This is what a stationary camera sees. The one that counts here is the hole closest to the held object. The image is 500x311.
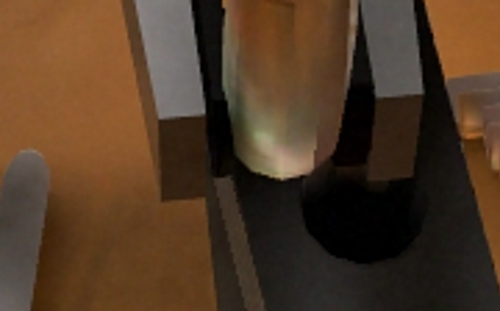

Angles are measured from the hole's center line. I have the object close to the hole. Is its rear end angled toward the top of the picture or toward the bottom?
Top

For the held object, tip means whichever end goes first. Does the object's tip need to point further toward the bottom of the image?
No

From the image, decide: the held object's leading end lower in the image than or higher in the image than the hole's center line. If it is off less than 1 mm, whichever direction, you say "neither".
higher

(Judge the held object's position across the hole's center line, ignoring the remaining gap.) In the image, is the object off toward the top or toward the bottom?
Top

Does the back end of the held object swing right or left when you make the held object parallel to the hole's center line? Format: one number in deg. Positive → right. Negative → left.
-0.6
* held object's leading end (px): (282, 128)
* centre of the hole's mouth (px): (364, 199)
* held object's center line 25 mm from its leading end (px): (291, 13)
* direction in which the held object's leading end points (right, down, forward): [-0.03, 0.25, 0.97]
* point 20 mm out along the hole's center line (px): (375, 150)

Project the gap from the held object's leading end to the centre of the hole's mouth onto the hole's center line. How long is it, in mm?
Unclear from nearly end-on: probably 17 to 44 mm. A side view would settle it.
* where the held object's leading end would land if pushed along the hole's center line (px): (278, 185)
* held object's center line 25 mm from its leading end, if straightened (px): (288, 50)
